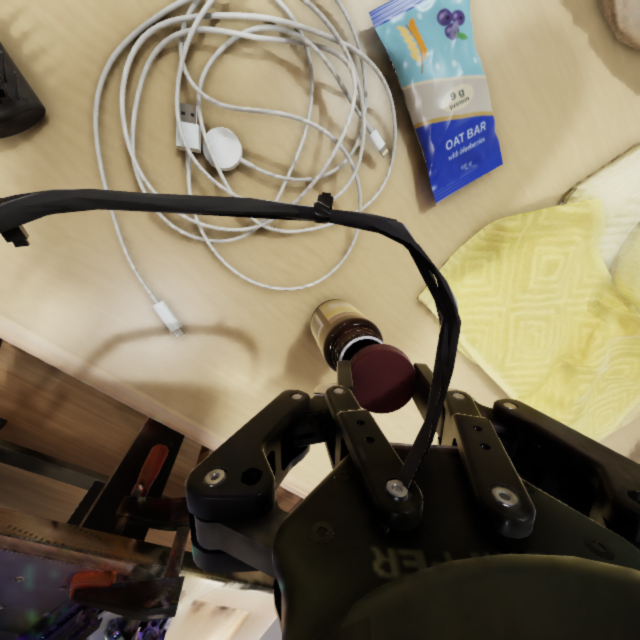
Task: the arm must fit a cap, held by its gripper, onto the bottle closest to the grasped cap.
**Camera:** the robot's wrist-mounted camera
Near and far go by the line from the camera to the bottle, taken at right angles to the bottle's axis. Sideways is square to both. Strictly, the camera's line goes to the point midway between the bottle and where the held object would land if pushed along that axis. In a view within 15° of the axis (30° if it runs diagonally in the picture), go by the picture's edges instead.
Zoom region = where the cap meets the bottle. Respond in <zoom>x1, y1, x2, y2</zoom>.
<zoom>320, 300, 460, 440</zoom>
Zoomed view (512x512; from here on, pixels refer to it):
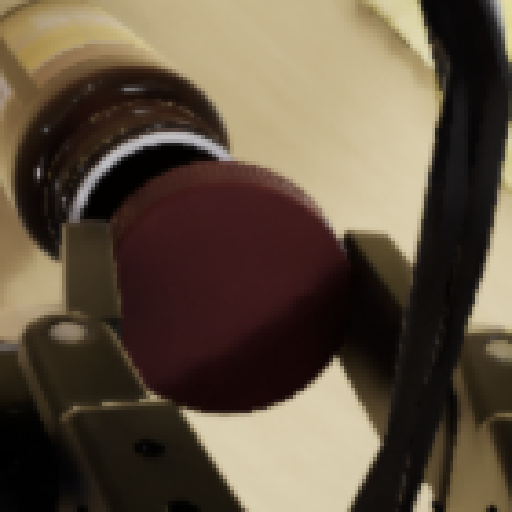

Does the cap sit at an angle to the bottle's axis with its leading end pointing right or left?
right

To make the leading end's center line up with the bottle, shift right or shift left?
left

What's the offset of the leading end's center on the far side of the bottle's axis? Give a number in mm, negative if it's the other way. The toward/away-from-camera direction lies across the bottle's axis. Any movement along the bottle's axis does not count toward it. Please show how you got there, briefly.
Leading end at [216, 275], bottle at [161, 222]
Gap along the axis ≈ 17.4 mm
Pushed straight on, it lands at [178, 229]
Its miss has a component of 16.0 px away from the camera
Scale that way ≈ 4.6 px/mm
Offset = 16.0 / 4.6 = 3.5 mm
So: 3.5

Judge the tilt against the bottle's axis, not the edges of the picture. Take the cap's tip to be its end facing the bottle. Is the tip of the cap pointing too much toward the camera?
No

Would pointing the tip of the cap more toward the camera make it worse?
No

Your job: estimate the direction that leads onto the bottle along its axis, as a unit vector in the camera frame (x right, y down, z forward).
[-0.20, -0.30, 0.93]

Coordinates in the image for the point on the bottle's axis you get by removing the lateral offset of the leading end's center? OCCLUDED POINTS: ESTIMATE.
[197, 268]

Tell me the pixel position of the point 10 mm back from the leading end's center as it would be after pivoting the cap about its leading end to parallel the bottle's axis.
[241, 306]
